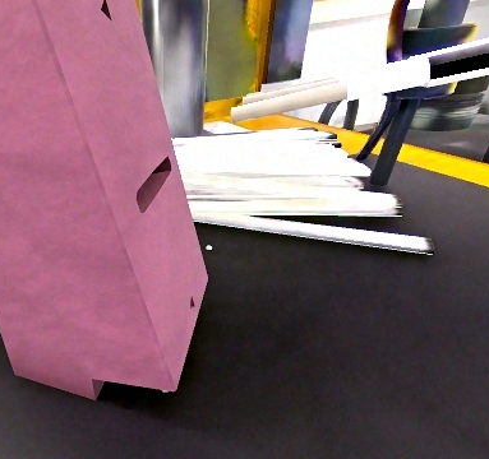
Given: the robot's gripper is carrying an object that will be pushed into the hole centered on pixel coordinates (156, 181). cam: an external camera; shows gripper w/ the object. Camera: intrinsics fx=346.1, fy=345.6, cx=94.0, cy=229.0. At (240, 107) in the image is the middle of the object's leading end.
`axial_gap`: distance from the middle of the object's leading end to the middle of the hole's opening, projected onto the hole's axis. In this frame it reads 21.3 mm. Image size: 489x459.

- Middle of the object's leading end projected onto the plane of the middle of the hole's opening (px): (123, 138)
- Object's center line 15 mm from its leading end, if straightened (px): (356, 76)
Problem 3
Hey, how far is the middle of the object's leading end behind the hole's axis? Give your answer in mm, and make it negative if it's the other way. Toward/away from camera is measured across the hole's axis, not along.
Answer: -13
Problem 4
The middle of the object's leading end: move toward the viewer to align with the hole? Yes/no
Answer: No
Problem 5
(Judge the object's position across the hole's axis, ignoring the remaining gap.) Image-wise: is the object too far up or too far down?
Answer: Too far up
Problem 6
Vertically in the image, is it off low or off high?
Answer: High
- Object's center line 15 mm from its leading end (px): (356, 79)
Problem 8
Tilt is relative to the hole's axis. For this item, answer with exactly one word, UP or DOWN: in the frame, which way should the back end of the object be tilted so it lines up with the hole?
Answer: UP
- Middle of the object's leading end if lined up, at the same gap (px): (257, 162)
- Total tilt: 2°
